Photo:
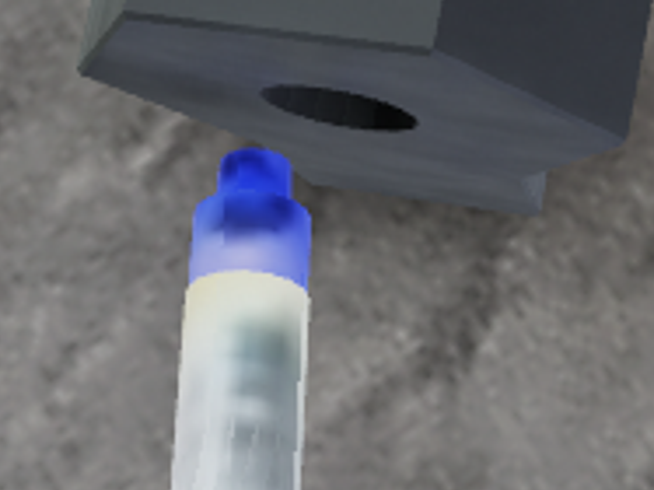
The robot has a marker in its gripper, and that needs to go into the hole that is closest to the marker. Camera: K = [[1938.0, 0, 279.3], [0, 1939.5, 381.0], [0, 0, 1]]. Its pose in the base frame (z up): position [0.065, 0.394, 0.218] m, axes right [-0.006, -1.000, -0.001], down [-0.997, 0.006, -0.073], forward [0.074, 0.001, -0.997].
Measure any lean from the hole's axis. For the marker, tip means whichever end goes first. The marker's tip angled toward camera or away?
away
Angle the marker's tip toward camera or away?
toward
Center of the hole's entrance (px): (339, 109)
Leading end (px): (255, 166)
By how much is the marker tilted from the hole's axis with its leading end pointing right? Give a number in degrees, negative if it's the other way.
-7
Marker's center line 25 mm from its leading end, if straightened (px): (201, 435)
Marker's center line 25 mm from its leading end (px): (239, 421)
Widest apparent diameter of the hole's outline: 160 px
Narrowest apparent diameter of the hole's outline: 35 px
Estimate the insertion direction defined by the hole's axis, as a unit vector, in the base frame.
[0.98, -0.20, 0.00]
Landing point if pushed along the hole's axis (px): (270, 93)
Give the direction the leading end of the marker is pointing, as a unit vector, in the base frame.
[0.95, -0.06, -0.31]
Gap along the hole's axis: 6.9 mm
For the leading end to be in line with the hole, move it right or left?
Right
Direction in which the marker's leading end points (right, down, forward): [0.05, -0.92, 0.38]
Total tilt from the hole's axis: 20 degrees
